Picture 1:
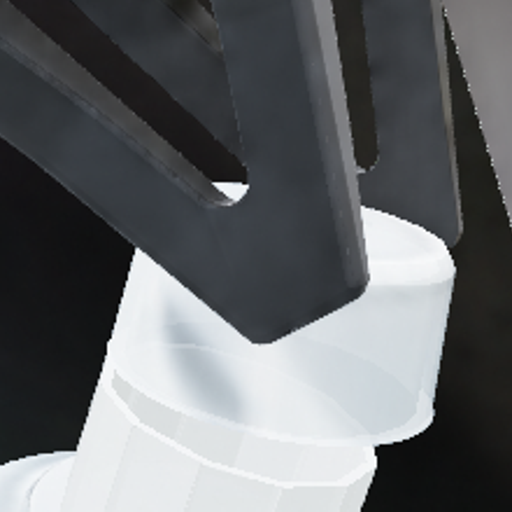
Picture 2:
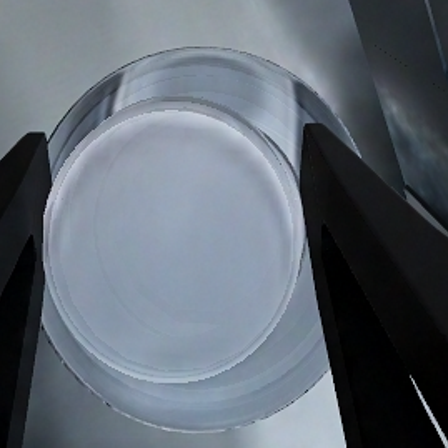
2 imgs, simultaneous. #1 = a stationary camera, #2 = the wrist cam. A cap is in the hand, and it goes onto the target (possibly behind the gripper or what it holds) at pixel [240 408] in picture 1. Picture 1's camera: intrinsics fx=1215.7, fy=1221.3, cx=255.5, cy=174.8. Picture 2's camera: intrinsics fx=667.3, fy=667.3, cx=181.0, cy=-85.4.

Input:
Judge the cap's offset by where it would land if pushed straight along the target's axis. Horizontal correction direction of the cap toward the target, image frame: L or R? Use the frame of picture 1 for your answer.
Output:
L
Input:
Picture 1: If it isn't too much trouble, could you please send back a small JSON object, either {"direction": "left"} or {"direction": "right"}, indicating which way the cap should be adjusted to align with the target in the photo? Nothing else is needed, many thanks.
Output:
{"direction": "left"}
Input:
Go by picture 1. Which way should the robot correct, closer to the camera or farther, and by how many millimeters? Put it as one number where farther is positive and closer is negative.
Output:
-5.0 mm
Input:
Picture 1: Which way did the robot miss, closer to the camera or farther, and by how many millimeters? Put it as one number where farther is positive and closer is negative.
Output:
+5.0 mm
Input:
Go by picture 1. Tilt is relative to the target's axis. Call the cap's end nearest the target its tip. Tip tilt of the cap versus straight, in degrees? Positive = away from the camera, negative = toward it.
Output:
-2°
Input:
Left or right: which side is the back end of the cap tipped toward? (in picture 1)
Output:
Left
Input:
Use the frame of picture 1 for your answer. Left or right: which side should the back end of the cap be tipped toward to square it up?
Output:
Right
